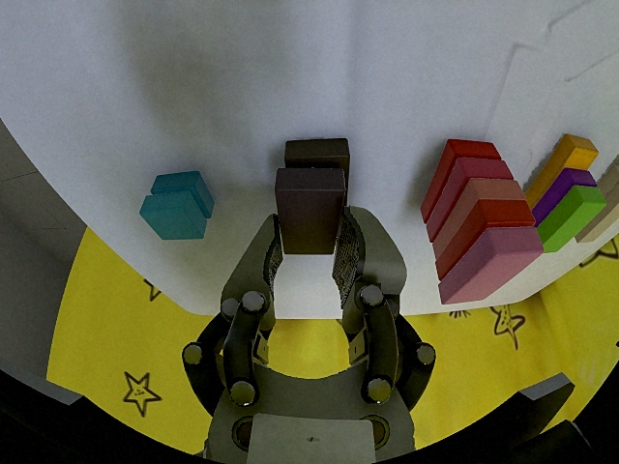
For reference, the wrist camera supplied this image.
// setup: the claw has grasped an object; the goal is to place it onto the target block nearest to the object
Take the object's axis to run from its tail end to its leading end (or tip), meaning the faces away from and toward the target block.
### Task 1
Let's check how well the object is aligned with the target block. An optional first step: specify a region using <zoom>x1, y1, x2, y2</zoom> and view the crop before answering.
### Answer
<zoom>240, 100, 390, 250</zoom>
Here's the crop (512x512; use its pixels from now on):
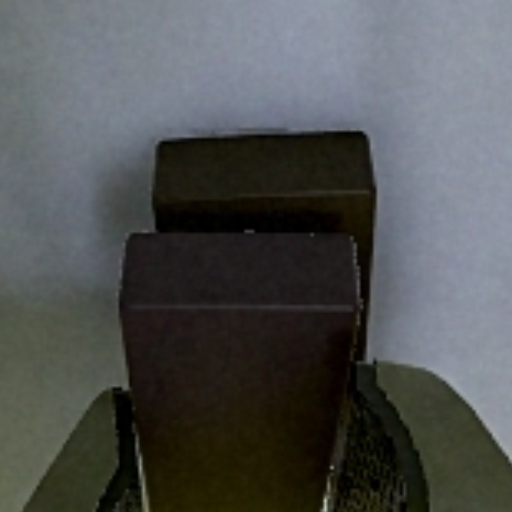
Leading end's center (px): [237, 366]
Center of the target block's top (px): [271, 337]
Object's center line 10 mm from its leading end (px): [237, 422]
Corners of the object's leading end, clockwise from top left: [123, 228], [355, 230], [317, 465], [153, 464]
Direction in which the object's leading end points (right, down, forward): [0.00, -0.86, 0.51]
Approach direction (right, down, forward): [0.00, -0.85, 0.53]
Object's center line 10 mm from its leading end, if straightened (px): [237, 421]
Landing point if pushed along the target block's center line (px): [237, 345]
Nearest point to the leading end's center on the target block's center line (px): [272, 358]
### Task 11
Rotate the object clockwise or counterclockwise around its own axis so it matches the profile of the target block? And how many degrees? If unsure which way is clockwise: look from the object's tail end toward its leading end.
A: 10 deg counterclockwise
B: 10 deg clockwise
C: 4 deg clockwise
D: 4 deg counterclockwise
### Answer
D
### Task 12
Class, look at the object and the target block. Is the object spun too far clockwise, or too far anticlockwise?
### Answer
clockwise
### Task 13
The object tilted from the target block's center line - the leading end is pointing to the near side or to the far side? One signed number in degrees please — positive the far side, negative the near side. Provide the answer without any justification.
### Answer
-1
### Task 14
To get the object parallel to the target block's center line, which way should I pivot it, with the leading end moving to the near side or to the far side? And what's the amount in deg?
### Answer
1 deg to the far side
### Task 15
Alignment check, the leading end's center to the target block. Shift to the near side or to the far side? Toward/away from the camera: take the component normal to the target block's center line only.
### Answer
Near side
